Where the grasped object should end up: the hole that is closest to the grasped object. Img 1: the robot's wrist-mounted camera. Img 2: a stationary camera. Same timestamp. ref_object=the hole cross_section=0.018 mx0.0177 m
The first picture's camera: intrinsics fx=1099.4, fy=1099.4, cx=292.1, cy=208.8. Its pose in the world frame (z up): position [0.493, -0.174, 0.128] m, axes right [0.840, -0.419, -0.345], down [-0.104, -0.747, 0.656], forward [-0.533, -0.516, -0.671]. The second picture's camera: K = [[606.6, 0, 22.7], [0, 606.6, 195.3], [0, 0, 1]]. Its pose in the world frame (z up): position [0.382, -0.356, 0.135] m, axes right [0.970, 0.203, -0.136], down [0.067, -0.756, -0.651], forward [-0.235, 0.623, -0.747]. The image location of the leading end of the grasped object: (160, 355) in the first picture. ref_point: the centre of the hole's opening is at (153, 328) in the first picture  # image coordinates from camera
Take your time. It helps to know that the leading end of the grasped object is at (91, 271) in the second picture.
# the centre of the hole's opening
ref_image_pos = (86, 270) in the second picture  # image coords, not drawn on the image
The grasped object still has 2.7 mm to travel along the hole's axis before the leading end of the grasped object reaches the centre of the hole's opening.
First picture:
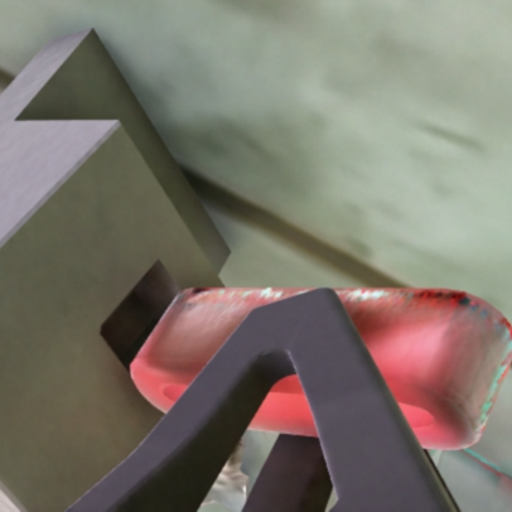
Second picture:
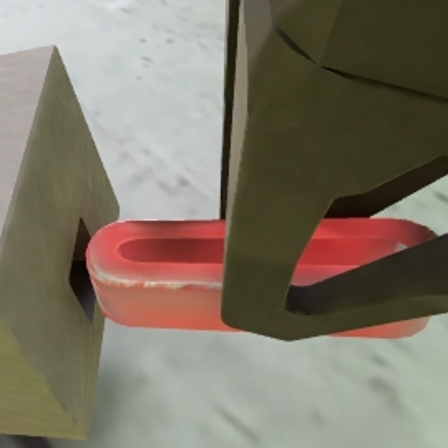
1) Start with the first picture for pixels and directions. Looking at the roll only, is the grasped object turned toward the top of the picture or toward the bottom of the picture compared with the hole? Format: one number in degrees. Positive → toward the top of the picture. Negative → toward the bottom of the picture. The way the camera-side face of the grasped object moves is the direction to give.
-1.2
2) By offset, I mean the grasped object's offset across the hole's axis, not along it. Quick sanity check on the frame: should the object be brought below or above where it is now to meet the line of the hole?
Above
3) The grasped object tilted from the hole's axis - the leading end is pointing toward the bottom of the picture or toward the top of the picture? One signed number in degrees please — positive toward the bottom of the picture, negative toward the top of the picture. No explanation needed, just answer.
6.2
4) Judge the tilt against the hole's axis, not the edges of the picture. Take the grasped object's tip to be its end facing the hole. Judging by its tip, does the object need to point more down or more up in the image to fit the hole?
up
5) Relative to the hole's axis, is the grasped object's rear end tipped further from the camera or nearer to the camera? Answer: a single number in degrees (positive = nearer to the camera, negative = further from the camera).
-3.1
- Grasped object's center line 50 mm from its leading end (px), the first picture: (400, 368)
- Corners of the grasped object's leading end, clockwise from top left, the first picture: (169, 301), (196, 338), (150, 410), (121, 373)
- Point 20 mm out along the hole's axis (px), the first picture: (232, 343)
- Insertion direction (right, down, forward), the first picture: [-0.74, -0.05, 0.67]
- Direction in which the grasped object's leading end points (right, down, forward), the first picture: [-0.79, 0.04, 0.61]
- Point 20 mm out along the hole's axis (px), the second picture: (175, 266)
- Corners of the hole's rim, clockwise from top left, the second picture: (80, 214), (101, 259), (91, 325), (68, 282)
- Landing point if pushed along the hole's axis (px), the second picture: (80, 272)
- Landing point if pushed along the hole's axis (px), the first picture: (150, 353)
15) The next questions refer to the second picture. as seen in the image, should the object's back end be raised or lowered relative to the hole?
it should be raised.
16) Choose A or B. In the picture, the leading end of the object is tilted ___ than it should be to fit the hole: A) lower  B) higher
B
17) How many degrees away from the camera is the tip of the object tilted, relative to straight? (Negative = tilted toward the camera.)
-6.2°
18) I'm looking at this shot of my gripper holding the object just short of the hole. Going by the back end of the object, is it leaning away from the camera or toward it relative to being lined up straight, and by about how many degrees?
Away from the camera, 6.2°
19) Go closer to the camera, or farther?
Farther.
